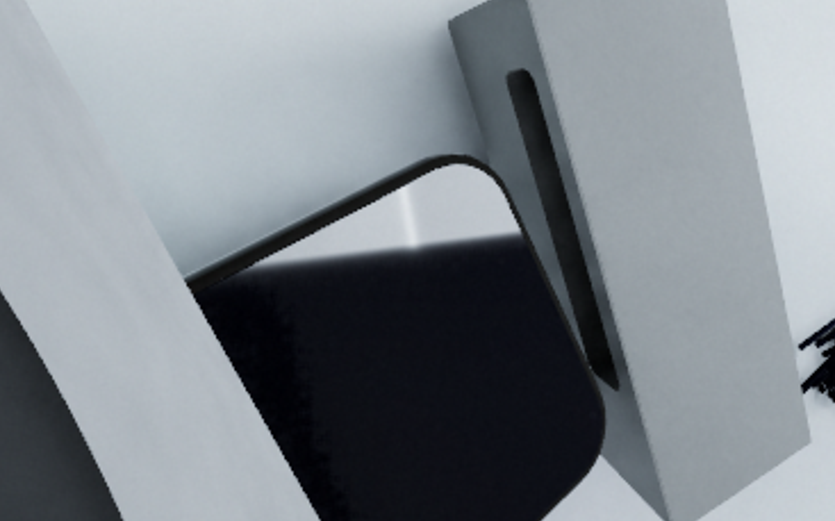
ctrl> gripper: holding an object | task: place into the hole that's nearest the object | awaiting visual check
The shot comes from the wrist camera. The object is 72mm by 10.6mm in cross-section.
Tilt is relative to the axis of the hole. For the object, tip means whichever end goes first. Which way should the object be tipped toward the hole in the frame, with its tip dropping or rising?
dropping
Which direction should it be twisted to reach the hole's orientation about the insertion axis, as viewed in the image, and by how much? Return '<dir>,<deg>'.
clockwise,8
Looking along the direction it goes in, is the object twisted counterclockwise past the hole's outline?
Yes.
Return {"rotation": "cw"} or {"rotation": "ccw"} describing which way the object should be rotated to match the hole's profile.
{"rotation": "cw"}
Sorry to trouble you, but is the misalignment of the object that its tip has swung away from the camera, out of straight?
Yes
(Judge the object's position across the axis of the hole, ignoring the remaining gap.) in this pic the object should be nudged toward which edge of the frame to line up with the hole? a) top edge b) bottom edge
a
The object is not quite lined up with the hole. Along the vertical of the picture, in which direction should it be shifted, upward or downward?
Upward
